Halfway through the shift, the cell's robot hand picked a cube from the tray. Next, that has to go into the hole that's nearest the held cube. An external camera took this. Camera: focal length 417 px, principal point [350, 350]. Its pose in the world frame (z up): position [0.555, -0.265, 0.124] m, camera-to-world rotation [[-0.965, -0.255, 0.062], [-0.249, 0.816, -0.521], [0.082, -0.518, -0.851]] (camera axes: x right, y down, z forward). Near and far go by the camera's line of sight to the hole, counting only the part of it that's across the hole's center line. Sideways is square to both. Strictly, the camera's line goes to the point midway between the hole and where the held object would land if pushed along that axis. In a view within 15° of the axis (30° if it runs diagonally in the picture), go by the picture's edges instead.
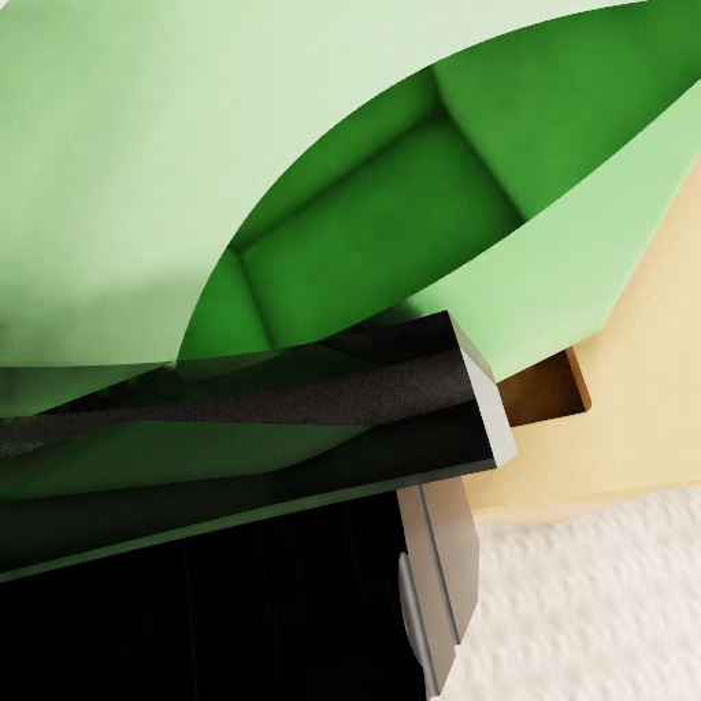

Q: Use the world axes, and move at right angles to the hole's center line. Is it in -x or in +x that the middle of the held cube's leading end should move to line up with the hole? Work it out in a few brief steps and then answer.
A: Move down in the image ≈ 2.0 mm, along [0.38, 0.71, -0.59]
Move away from the camera ≈ 1.0 mm, along [0.81, -0.56, -0.15]
x: 2.0 × 0.38 + 1.0 × 0.81 = 1.6 mm
=> +x

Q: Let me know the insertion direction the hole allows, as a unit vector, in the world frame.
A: [-0.44, -0.42, -0.79]

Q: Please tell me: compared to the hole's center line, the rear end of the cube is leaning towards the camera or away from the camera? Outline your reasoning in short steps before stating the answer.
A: Leading end at [383, 283]
30 mm back along its center line: [232, 122]
If it were straight, that would be at [205, 141]
The difference has a component of 11.3 px towards the camera
At about 9.25 px/mm, that's 11.3 / 9.25 = 1.2 mm
Its rear end leans asin(1.2 / 30) = 2° that way, so its leading end points away from the camera
=> Towards

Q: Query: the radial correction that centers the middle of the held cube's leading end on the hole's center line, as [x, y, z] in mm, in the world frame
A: [1.6, 0.9, -1.3]

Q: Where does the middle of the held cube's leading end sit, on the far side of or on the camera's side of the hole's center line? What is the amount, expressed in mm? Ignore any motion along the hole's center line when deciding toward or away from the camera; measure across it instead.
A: 1.0 mm to the camera's side

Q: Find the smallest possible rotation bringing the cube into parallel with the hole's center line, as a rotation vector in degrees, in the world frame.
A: [-2, 4, -1]

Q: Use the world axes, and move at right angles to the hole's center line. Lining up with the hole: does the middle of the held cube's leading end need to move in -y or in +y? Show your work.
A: Move down in the image ≈ 2.0 mm, along [0.38, 0.71, -0.59]
Move away from the camera ≈ 1.0 mm, along [0.81, -0.56, -0.15]
y: 2.0 × 0.71 + 1.0 × -0.56 = 0.9 mm
=> +y

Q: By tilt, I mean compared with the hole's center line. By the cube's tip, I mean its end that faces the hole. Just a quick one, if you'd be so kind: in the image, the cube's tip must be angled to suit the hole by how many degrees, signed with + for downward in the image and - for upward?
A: -4°

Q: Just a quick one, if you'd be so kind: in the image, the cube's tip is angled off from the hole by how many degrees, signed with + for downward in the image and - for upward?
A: +4°

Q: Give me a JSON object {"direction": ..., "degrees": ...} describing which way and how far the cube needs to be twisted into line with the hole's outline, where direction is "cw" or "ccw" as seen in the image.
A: {"direction": "cw", "degrees": 13}

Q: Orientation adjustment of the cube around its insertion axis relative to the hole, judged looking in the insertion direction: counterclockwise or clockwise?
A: clockwise

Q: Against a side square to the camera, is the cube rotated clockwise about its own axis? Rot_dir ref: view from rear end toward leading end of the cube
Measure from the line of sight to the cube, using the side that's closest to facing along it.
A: Yes

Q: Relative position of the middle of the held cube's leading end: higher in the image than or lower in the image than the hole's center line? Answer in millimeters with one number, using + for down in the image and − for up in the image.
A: -2.0

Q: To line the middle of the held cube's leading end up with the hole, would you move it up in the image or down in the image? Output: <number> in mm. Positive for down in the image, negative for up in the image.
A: +2.0

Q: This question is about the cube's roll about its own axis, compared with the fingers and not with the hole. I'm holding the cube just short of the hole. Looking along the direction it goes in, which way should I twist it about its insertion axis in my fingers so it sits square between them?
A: Clockwise

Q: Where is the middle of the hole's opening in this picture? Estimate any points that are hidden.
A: [373, 295]

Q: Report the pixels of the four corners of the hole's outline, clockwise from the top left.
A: [242, 227], [484, 97], [595, 410], [272, 477]

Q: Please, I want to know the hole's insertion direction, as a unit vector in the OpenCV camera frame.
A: [0.46, 0.18, 0.87]

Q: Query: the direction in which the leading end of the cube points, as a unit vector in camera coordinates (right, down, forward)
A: [0.40, 0.20, 0.89]

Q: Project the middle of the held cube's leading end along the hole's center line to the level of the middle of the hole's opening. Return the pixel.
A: [388, 287]
